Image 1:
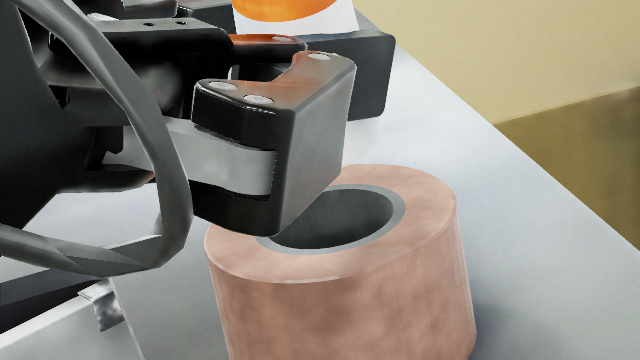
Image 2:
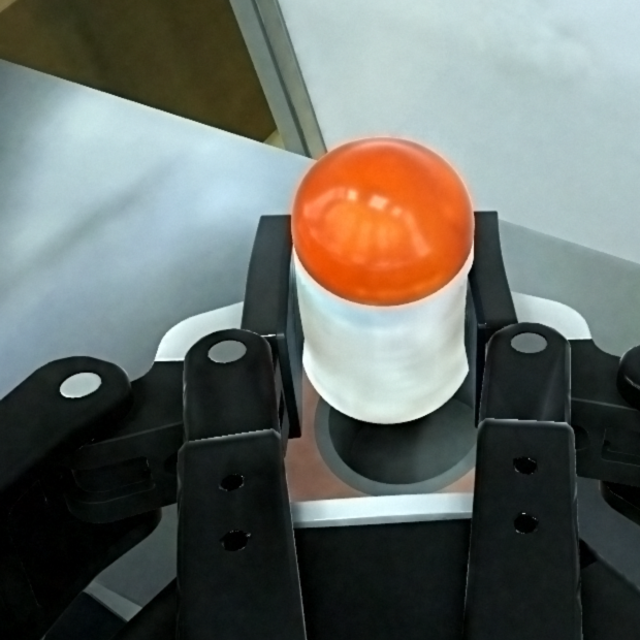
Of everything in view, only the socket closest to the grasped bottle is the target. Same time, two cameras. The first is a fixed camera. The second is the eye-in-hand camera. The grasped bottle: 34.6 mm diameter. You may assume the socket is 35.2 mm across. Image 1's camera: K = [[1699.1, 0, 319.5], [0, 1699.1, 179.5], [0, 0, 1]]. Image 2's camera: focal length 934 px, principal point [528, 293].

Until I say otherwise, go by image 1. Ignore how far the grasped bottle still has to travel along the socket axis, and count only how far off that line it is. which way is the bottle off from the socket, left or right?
right
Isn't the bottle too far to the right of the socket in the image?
Yes
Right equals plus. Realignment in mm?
-1.3 mm
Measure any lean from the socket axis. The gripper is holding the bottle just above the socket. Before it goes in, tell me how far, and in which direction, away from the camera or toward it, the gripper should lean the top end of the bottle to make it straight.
13 degrees, away from the camera
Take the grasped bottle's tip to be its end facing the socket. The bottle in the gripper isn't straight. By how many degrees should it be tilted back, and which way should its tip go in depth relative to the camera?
13°, tip toward the camera
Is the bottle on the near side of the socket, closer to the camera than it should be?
No
